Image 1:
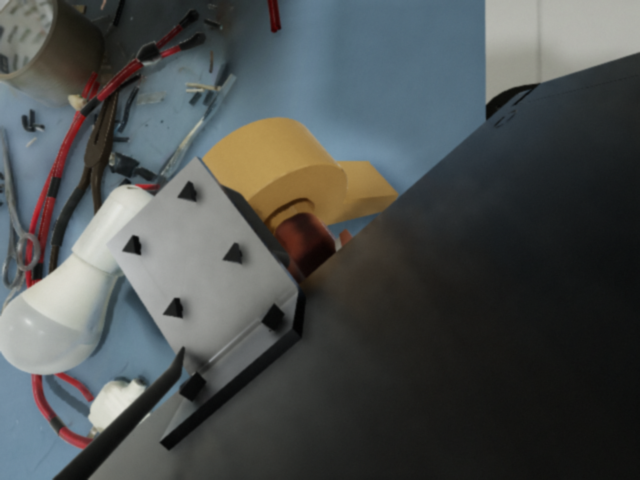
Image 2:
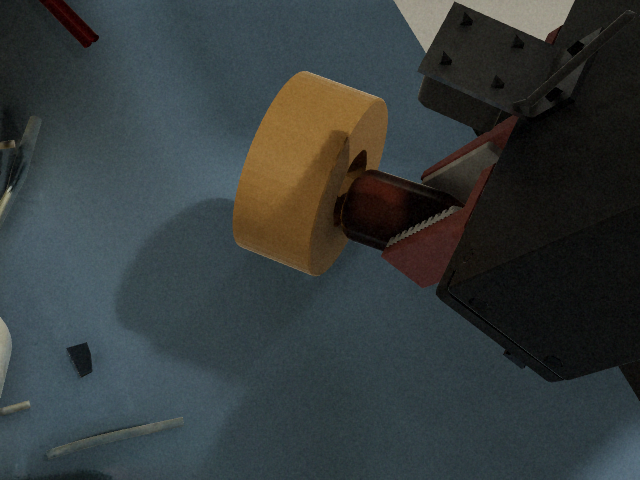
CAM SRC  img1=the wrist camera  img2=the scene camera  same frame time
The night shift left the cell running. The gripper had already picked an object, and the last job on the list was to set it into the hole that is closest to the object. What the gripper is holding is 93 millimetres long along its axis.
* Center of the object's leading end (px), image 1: (291, 228)
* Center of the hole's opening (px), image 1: (287, 221)
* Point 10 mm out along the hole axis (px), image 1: (299, 238)
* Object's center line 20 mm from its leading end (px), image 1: (314, 261)
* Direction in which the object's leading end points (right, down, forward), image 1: [-0.53, -0.71, 0.46]
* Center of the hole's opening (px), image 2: (350, 188)
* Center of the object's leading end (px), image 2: (350, 200)
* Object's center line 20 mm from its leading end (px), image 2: (403, 218)
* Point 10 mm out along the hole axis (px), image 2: (376, 198)
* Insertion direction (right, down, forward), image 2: [-0.90, -0.36, 0.23]
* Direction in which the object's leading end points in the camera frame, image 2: [-0.90, -0.31, 0.30]
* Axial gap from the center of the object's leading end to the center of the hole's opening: 1 mm
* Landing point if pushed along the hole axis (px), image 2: (348, 200)
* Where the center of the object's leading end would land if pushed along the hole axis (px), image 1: (290, 226)
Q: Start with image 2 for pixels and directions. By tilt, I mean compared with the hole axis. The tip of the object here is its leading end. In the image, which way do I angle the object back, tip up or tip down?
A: Tip up
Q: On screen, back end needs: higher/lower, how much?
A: Lower, 2.5°
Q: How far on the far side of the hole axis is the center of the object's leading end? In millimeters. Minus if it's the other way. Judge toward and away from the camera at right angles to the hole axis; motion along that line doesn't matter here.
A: 4
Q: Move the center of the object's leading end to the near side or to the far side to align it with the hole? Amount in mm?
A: Near side, 4 mm
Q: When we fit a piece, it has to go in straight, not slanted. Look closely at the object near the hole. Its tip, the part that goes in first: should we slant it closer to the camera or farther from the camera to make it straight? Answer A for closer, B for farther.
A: A
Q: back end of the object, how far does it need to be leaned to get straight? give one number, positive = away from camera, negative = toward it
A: +3.6°
